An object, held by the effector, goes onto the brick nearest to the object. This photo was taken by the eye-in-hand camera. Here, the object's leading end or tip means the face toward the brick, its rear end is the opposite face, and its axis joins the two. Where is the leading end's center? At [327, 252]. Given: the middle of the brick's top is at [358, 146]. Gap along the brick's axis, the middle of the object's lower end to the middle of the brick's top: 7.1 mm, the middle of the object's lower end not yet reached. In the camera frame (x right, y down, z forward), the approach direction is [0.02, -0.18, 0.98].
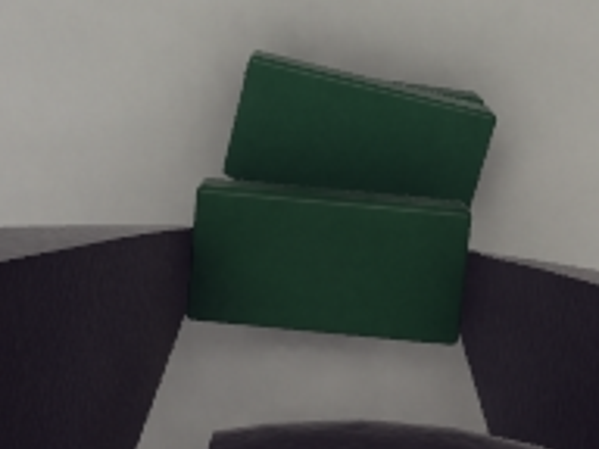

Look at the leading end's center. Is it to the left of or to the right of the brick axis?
left
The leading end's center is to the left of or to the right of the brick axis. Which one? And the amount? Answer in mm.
6.5 mm left
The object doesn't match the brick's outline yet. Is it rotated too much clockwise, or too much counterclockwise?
It's rotated too much counterclockwise.
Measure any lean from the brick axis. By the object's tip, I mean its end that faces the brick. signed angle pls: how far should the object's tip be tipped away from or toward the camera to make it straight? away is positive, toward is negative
-6°
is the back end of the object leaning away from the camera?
no
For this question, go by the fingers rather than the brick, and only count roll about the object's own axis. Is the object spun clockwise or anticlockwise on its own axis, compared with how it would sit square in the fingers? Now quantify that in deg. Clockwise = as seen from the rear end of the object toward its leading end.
1 deg clockwise
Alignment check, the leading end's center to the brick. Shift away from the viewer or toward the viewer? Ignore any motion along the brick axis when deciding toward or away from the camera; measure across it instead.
toward
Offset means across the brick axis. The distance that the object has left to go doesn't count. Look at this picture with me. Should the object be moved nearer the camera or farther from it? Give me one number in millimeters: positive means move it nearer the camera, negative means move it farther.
+15.0 mm
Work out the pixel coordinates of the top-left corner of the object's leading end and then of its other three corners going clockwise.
[202, 175], [465, 200], [451, 329], [191, 304]
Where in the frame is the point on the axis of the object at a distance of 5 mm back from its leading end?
[327, 263]
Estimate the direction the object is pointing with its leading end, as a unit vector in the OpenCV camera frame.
[0.02, -0.07, 1.00]
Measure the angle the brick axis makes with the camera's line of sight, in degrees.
18
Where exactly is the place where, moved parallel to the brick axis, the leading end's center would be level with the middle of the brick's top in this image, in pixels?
[326, 234]
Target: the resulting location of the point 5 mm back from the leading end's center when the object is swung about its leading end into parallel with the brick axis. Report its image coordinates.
[327, 266]
